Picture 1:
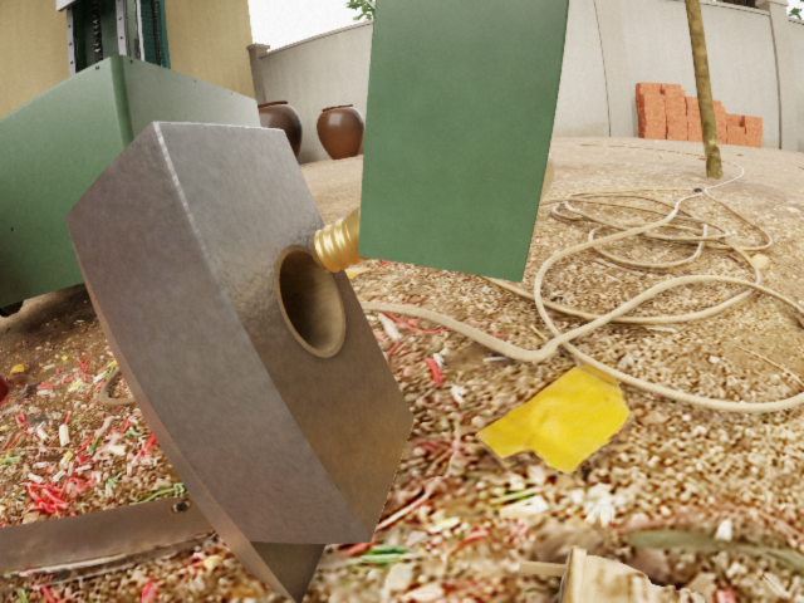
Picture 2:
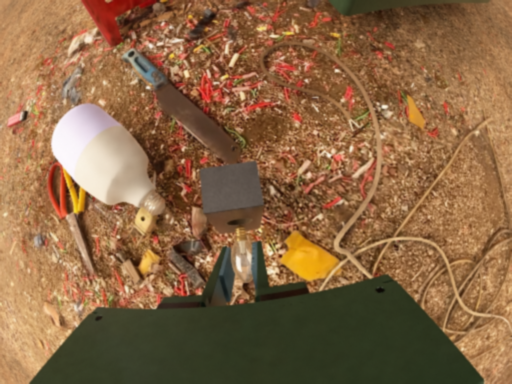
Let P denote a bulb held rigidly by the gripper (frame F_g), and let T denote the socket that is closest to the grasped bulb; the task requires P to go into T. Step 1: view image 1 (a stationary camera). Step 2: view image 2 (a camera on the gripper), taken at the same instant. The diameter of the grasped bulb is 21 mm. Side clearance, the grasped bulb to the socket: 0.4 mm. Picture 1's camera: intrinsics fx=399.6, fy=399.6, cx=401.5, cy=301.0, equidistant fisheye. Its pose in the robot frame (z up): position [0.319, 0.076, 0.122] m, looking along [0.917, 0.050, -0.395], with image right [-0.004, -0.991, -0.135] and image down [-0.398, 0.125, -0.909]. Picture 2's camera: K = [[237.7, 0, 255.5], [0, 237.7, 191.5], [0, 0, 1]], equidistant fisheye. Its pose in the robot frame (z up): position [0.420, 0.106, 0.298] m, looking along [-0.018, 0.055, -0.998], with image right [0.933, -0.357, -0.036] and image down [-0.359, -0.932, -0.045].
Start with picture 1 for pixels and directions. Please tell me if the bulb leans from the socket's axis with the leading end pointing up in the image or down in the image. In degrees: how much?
down, 1°
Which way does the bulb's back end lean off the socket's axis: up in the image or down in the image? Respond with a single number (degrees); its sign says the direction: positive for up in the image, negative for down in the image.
+1
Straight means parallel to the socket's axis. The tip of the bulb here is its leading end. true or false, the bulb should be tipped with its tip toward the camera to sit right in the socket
true
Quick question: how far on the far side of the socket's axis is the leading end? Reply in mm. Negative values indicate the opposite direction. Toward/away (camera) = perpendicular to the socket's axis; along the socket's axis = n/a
-0.6
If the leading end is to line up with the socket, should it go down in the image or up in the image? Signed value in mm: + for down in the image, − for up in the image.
+7.9
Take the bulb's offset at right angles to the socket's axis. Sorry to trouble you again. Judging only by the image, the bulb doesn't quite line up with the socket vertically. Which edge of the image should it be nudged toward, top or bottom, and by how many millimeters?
Bottom, 7.9 mm
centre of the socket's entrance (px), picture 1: (313, 299)
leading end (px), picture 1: (316, 256)
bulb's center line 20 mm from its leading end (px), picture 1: (405, 216)
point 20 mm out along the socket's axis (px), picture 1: (400, 266)
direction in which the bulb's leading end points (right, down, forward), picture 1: [-0.88, 0.31, 0.35]
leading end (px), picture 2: (239, 225)
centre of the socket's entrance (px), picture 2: (239, 222)
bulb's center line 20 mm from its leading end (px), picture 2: (242, 249)
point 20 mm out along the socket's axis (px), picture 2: (242, 244)
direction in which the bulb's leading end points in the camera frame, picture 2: [-0.13, -0.93, 0.35]
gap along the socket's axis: 4.8 mm
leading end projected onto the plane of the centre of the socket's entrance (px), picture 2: (238, 220)
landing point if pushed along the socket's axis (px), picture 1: (297, 264)
